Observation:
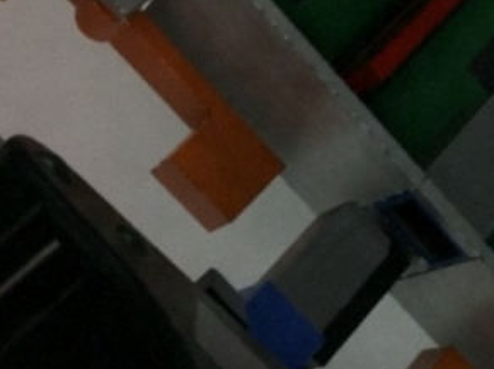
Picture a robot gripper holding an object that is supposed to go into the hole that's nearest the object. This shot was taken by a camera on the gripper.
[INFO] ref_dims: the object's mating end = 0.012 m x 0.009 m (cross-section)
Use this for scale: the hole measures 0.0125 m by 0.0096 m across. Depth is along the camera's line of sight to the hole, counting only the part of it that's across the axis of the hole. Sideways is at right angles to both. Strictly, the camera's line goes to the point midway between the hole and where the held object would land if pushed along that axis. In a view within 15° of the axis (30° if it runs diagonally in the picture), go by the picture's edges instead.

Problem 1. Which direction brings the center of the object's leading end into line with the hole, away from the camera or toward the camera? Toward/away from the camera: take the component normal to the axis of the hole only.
Away

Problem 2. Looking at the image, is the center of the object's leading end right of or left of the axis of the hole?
Left

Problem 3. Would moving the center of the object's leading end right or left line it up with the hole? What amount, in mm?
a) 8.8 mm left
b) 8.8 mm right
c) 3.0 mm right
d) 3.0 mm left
b

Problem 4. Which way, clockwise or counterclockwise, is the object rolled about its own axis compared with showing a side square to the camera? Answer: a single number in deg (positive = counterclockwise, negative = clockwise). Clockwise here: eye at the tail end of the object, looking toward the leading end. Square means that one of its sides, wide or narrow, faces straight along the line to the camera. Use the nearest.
-14
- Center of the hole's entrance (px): (420, 231)
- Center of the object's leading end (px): (362, 223)
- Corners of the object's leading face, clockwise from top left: (331, 205), (353, 195), (394, 242), (371, 249)
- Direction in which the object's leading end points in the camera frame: [0.55, -0.68, 0.48]
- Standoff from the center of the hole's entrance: 8.6 mm
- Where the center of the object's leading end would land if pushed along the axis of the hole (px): (391, 191)
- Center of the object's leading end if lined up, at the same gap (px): (393, 263)
